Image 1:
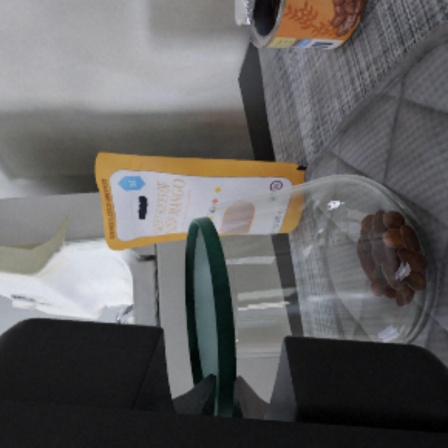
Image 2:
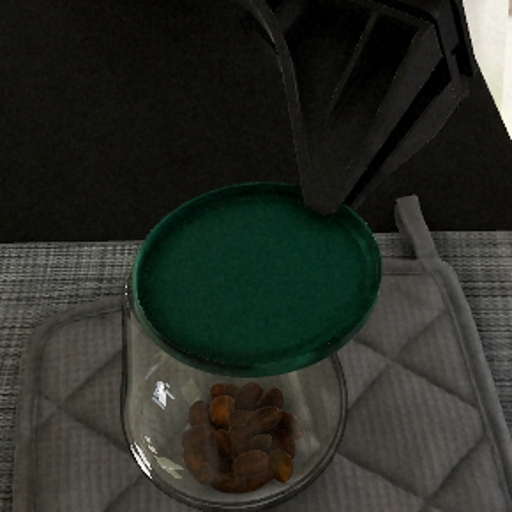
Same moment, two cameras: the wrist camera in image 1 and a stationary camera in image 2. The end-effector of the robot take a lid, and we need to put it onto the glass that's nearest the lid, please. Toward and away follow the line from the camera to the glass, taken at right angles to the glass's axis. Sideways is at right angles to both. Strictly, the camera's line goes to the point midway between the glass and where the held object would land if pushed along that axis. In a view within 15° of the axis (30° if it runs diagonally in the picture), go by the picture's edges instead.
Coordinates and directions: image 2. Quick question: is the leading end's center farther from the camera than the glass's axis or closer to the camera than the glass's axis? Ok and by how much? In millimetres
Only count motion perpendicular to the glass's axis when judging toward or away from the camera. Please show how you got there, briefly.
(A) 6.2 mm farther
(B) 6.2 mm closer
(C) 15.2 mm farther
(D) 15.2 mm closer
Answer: Image 2: leading end at (255, 279), glass at (215, 279)
Image 1: leading end at (210, 312), glass at (217, 277)
Let g be the gap along the axis, d the offset away from image 2's camera, and s the offset to the right in image 2
s ≈ 14.6 mm
In image 2 it looks -2.1 mm out along the axis: 0.68 g + 0.73 d - 0.02 s = -2.1
In image 1 it looks 4.8 mm out along the axis: 0.98 g - 0.18 d - 0.02 s = 4.8
Solving: g = 4.0 mm, d = -6.2 mm
=> B
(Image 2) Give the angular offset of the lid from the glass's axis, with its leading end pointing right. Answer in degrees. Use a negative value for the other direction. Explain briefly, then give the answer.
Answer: Leading end at (255, 279)
10 mm back along its center line: (253, 259)
If it were straight, that would be at (253, 260)
The difference has a component of 0.5 px left
At about 2.82 px/mm, that's 0.5 / 2.82 = 0.2 mm
Its rear end leans asin(0.2 / 10) = 1° that way, so its leading end points right
=> 1
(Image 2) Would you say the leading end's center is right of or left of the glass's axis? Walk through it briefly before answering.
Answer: Leading end at (255, 279), glass at (215, 279)
Gap along the axis ≈ 4.0 mm
Pushed straight on, it lands at (256, 286)
Its miss has a component of 40.0 px right
Scale that way ≈ 2.75 px/mm
Offset = 40.0 / 2.75 = 14.5 mm
=> Right
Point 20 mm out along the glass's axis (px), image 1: (175, 282)
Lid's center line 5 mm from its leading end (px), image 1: (200, 313)
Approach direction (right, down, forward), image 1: [0.96, -0.03, 0.27]
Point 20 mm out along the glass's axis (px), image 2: (209, 240)
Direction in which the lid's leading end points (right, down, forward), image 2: [0.11, 0.73, 0.67]
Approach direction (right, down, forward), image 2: [0.09, 0.72, 0.69]
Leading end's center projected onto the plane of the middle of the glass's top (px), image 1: (219, 310)
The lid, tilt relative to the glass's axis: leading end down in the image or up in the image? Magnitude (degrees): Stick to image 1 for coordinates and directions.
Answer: Down, 1°
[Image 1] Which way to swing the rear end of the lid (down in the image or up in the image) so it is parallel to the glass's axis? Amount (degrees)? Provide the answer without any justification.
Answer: Down, 1°
